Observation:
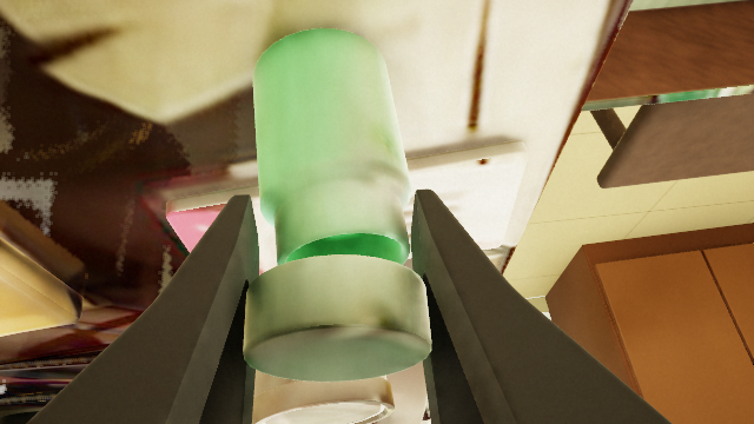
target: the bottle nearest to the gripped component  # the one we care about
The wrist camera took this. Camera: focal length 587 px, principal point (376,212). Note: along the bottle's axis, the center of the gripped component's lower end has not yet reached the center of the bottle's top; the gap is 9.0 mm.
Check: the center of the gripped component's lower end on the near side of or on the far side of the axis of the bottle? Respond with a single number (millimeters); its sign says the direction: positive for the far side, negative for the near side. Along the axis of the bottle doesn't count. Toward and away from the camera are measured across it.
-7.9

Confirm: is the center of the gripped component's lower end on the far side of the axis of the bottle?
no

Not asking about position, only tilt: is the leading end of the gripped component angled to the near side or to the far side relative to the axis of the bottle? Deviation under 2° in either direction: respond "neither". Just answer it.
neither
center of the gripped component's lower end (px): (337,292)
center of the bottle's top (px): (345,262)
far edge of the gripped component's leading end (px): (341,323)
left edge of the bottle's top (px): (277,271)
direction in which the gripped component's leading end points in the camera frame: [-0.06, -0.86, 0.51]
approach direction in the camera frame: [-0.15, -0.86, 0.49]
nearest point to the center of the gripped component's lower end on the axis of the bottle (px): (351,308)
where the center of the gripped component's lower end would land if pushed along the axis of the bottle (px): (331,245)
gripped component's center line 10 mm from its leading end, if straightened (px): (344,351)
